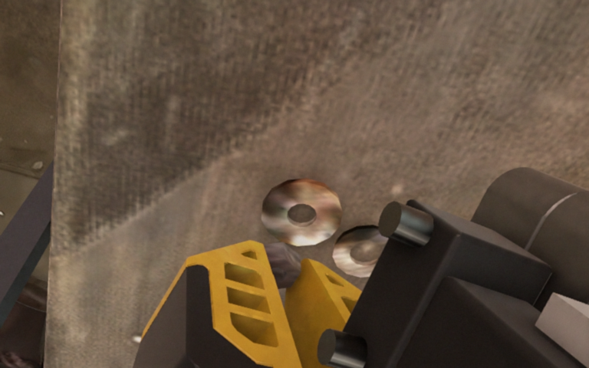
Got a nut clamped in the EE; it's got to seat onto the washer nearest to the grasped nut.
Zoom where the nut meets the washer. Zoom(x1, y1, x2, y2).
zoom(170, 100, 410, 340)
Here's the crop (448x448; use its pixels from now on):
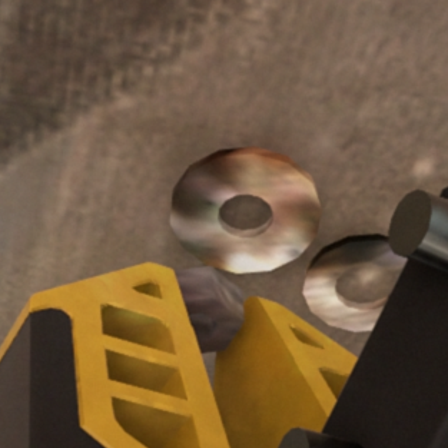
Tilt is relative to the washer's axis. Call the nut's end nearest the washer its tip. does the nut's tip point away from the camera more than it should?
no
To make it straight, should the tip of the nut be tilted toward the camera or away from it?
The tip should be tilted 6° away from the camera.
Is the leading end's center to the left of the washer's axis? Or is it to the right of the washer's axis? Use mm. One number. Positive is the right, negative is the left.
-9.6
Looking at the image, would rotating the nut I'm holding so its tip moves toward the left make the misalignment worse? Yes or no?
Yes
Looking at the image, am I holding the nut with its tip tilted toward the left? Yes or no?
Yes
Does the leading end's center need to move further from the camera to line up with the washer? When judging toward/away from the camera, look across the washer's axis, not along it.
no
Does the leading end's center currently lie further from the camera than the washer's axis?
yes
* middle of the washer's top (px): [245, 216]
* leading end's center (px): [193, 296]
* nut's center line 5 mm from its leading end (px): [193, 319]
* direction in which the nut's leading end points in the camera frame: [-0.05, -0.68, 0.74]
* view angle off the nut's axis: 51 degrees
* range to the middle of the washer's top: 18.3 cm
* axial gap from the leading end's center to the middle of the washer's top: 21.0 mm
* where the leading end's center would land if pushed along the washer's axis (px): [196, 220]
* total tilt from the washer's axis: 7 degrees
